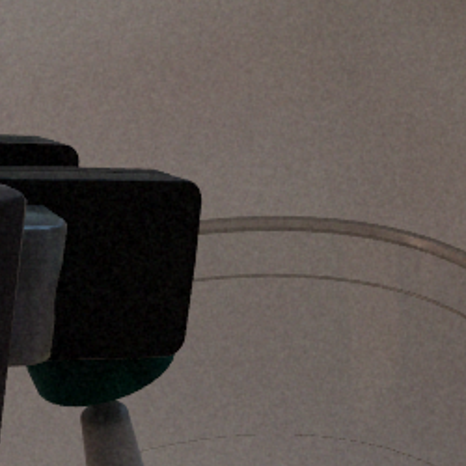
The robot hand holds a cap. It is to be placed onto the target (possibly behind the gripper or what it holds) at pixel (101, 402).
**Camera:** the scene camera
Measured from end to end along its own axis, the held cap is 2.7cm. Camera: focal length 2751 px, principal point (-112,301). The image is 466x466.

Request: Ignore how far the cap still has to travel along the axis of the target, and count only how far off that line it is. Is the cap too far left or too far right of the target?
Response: right

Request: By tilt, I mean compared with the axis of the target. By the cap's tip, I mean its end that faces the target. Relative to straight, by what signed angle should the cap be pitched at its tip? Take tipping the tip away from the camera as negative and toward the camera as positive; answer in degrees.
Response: +2°

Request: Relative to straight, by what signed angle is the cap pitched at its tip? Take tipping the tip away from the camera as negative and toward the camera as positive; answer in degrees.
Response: -2°

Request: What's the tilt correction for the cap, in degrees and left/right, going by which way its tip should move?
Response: 9° left

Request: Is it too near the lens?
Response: No

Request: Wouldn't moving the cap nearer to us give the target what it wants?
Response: Yes
